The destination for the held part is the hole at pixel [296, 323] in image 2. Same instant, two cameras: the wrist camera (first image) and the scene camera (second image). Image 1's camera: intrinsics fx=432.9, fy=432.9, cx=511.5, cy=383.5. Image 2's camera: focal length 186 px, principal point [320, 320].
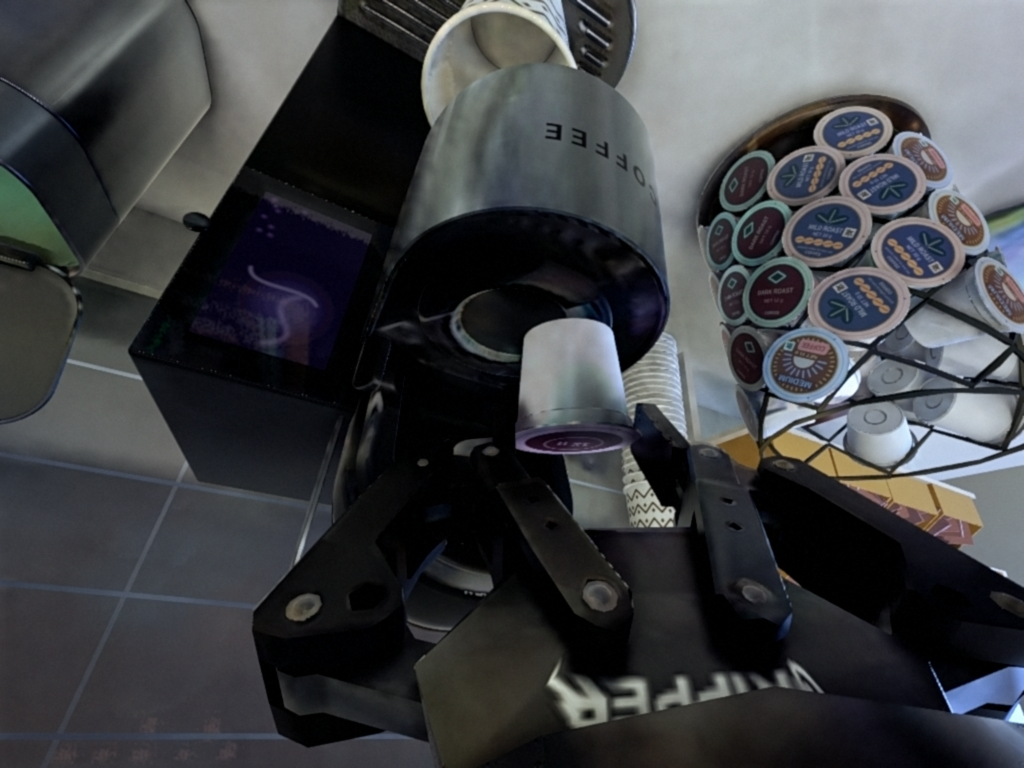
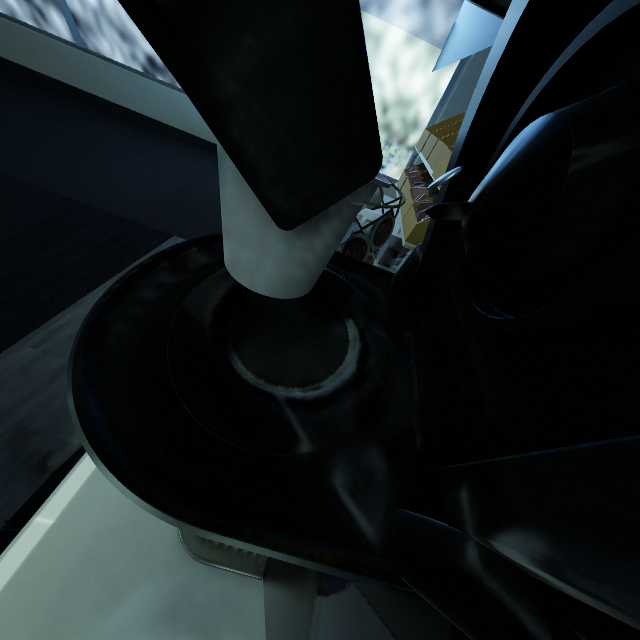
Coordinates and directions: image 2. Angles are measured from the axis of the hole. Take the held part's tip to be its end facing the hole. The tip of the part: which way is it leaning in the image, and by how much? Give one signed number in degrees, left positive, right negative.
8°
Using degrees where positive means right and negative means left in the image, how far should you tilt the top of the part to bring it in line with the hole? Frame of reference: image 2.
-8°
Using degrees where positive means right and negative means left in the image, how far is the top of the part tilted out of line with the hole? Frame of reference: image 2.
8°
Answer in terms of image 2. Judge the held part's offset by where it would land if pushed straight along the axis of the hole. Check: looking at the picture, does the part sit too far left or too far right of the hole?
Too far left
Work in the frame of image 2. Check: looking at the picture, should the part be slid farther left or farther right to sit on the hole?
Farther right
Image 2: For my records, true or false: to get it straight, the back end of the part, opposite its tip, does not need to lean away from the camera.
True
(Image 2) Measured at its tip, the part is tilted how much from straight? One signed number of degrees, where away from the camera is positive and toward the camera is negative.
-7°
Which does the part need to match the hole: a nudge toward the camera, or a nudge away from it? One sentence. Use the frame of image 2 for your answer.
It needs a nudge toward the camera.
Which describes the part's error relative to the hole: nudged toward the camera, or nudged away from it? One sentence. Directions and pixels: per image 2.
It's nudged away from the camera.
